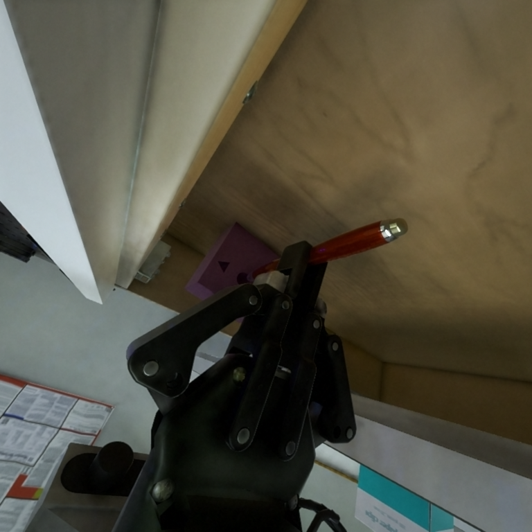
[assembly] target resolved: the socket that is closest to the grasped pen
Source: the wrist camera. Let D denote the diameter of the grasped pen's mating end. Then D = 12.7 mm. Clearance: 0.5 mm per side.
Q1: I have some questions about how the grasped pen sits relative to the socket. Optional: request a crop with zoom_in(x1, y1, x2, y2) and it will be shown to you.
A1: zoom_in(200, 210, 300, 310)
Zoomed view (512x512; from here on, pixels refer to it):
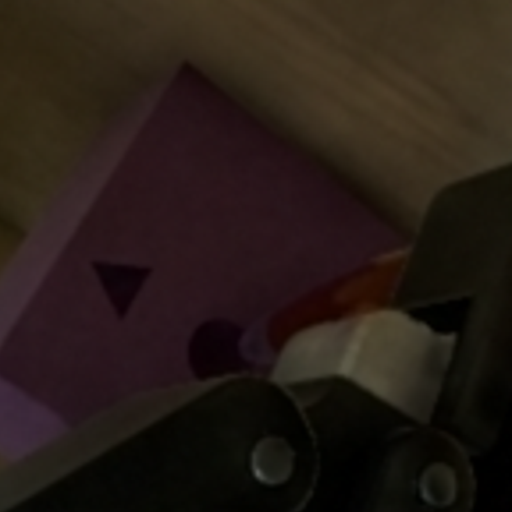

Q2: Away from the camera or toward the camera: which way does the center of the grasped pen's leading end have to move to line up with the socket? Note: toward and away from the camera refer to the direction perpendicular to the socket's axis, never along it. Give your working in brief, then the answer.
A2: Leading end at (246, 348), socket at (221, 355)
Gap along the axis ≈ 2.6 mm
Pushed straight in, it lands at (239, 351)
Its miss has a component of 17.6 px away from the camera
Scale that way ≈ 4.79 px/mm
Offset = 17.6 / 4.79 = 3.7 mm
So: Toward

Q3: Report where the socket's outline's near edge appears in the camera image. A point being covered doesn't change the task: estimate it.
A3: (189, 365)

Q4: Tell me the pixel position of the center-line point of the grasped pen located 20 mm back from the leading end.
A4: (307, 328)

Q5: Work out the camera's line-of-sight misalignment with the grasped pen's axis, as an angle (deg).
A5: 32

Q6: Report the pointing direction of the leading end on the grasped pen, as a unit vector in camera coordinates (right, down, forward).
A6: [-0.57, 0.21, 0.80]
